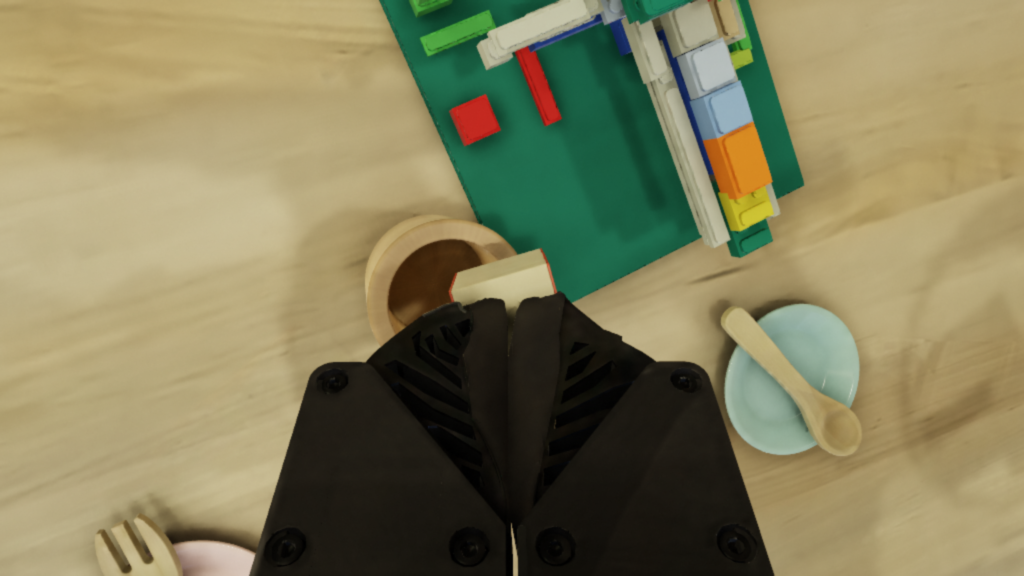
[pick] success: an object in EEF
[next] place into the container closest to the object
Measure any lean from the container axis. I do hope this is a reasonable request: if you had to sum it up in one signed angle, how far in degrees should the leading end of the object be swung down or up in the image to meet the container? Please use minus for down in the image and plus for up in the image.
-3.9°

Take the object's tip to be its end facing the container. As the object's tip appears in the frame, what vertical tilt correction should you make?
Tip tilted down

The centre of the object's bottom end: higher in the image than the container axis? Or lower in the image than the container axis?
Higher

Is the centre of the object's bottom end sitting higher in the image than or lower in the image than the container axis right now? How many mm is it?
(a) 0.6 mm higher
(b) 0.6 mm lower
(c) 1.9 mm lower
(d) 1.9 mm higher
d

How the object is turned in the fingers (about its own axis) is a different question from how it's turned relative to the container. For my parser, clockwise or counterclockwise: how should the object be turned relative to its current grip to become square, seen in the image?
clockwise

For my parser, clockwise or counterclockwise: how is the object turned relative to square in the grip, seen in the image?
counterclockwise

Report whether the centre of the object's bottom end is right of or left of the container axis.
Right

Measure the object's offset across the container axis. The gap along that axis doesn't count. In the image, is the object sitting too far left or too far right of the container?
Right

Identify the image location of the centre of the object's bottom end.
(510, 300)

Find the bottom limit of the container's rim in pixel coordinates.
(452, 363)

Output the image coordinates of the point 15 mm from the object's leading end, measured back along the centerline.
(511, 311)

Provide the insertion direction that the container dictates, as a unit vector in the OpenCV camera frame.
[-0.24, -0.14, 0.96]

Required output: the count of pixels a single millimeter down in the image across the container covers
2.8

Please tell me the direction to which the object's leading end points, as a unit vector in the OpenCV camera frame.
[-0.02, -0.21, 0.98]

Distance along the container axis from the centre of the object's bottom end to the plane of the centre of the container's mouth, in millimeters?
Can't tell exactly from nearly end-on: about 2 to 25 mm. A side view would help.

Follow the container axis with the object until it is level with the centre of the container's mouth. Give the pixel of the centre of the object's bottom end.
(501, 294)
